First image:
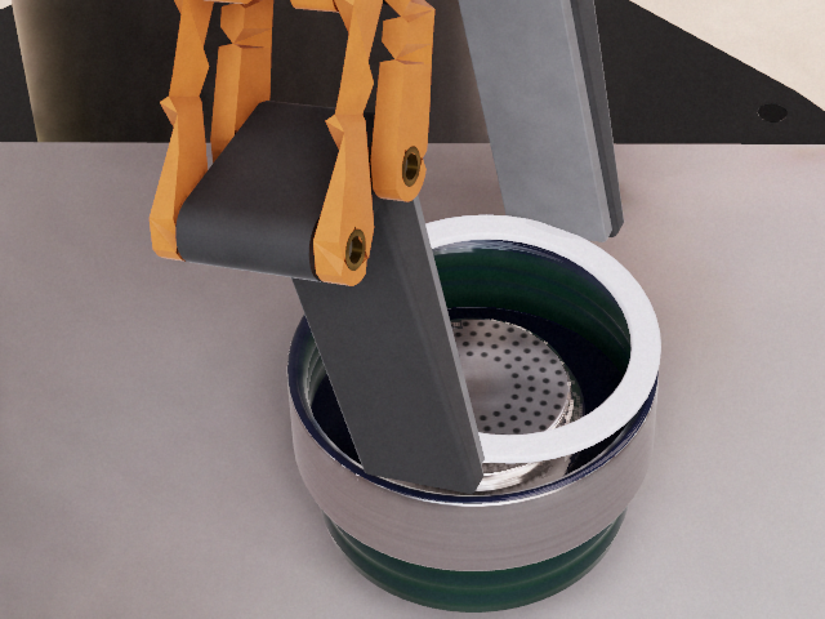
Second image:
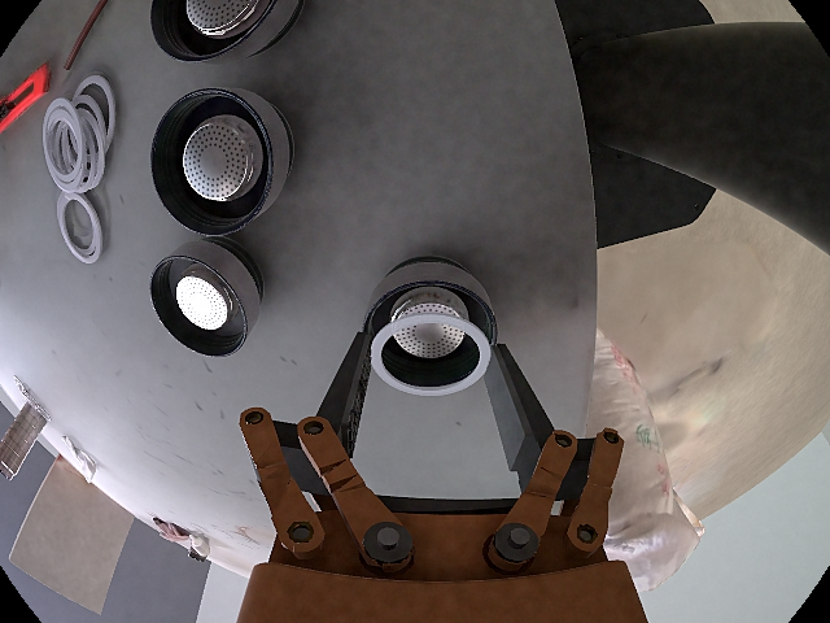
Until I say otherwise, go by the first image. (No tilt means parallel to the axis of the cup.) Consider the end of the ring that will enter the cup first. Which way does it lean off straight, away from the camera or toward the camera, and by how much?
Away from the camera, 3°

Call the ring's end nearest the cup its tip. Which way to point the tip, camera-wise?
Toward the camera.

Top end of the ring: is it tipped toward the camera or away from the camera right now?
toward

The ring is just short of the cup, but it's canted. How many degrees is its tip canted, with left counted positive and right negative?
+5°

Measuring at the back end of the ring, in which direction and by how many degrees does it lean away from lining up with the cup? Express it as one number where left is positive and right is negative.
-5°

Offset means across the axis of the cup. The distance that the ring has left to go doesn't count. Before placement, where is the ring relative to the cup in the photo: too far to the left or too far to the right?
It's too far to the right.

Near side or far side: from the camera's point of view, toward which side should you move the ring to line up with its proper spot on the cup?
Far side
